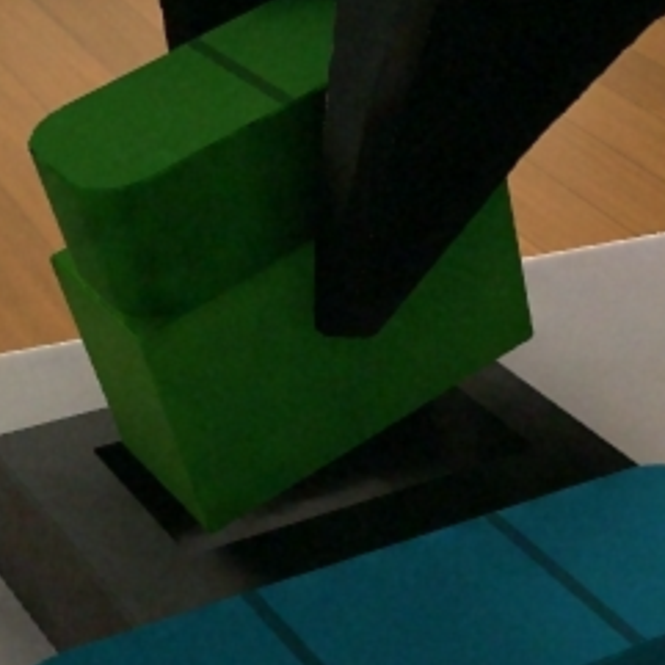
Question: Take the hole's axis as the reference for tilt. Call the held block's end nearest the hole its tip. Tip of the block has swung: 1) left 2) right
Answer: 2
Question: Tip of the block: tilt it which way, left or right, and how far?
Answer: 15° to the left
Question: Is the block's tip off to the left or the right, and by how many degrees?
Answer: The right, 15°
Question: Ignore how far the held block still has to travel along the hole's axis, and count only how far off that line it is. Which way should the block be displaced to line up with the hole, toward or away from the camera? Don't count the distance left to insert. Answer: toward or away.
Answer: away
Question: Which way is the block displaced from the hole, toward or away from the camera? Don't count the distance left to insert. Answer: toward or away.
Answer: toward
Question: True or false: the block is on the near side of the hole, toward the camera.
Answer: True
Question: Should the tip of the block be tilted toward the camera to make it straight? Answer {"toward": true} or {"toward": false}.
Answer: {"toward": true}
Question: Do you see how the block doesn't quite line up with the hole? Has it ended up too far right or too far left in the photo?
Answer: It's ended up too far right.
